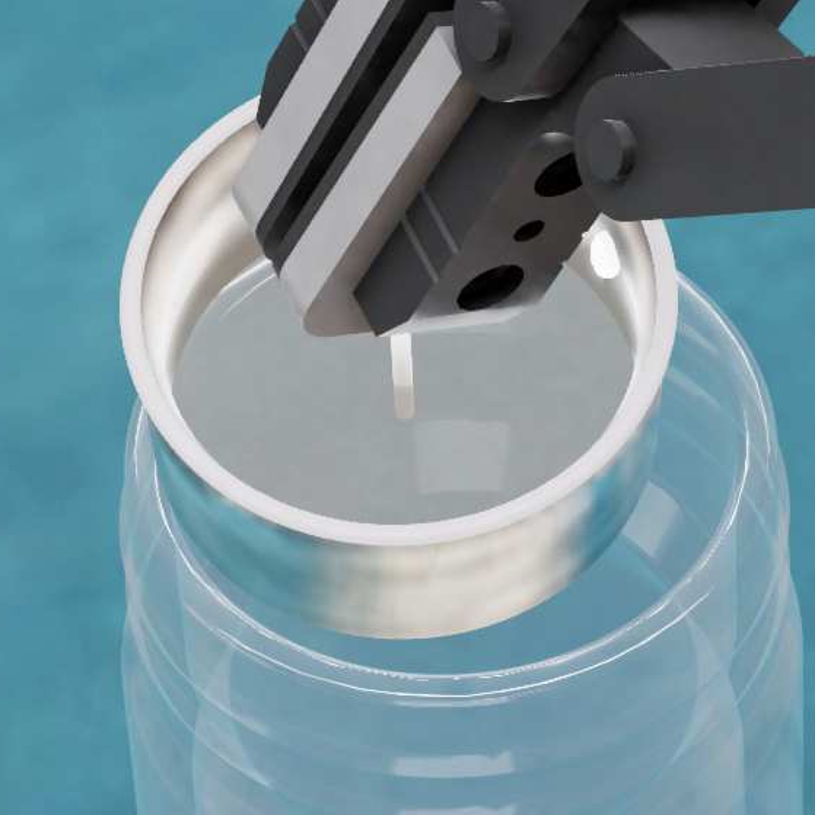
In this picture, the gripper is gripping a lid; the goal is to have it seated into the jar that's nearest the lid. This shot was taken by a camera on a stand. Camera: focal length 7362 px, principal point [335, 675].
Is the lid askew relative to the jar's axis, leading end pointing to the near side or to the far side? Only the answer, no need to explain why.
Far side

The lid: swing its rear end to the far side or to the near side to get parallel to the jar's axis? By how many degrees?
11° to the far side

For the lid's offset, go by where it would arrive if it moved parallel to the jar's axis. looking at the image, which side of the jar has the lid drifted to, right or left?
left

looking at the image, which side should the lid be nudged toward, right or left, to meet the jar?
right

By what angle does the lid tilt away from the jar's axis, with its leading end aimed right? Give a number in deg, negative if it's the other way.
0

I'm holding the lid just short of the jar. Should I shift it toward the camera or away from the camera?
I should shift it away from the camera.

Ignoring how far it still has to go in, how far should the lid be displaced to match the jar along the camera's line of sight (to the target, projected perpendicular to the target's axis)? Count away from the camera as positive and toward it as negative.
+1 mm

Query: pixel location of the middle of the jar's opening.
[450, 443]

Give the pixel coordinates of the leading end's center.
[404, 414]

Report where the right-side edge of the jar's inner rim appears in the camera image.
[740, 425]

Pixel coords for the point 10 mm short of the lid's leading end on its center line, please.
[401, 361]

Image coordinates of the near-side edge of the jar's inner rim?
[464, 671]

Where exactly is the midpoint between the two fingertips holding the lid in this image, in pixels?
[385, 210]

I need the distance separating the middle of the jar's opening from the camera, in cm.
69.3 cm

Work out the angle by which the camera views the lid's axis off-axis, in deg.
29

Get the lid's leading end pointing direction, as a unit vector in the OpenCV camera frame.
[0.04, 0.46, 0.89]

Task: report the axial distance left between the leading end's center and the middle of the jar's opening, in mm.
6

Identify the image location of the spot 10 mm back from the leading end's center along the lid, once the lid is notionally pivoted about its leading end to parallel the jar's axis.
[400, 345]

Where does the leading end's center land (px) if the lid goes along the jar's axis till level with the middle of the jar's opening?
[407, 457]
